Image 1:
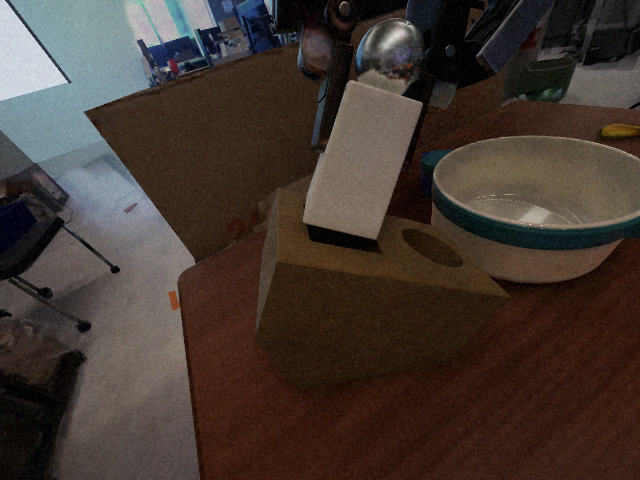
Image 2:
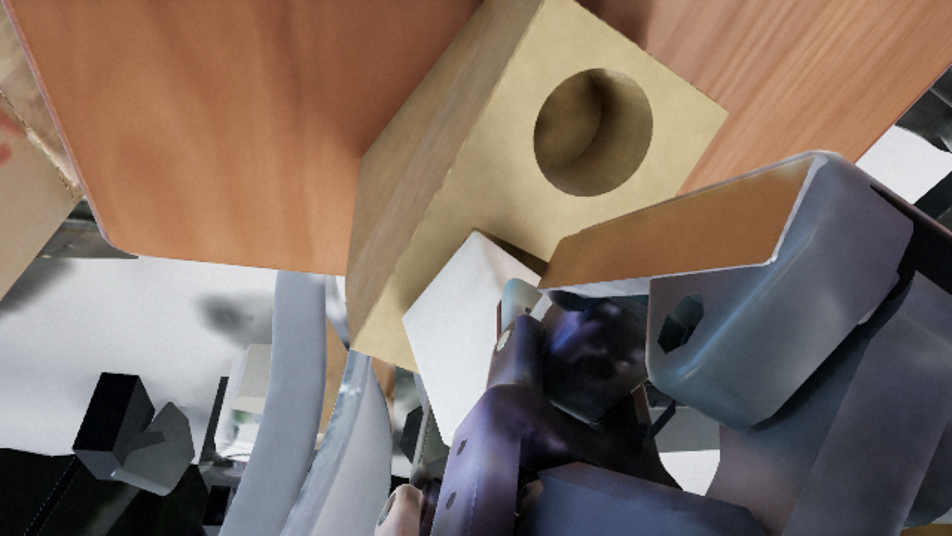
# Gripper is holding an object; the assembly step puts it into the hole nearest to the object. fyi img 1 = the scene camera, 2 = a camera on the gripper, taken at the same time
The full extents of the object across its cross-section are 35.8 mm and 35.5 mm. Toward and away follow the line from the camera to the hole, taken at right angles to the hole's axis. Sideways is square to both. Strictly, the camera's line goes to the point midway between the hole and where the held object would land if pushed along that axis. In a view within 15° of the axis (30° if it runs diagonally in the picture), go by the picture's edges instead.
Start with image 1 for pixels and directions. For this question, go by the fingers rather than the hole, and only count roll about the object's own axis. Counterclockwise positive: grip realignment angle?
+8°
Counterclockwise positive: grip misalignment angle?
-8°
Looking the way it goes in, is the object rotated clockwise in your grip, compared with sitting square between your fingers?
Yes
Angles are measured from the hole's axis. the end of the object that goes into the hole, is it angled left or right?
right
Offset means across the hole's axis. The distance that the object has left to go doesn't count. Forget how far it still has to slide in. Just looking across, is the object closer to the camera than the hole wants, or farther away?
farther away
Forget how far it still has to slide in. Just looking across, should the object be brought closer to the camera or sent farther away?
closer
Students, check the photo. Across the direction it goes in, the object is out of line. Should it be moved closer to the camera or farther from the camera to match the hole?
Closer
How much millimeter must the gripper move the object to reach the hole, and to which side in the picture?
3.2 mm to the right
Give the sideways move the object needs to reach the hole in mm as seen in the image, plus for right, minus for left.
+3.2 mm
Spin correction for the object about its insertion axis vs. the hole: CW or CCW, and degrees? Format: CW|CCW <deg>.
CCW 9
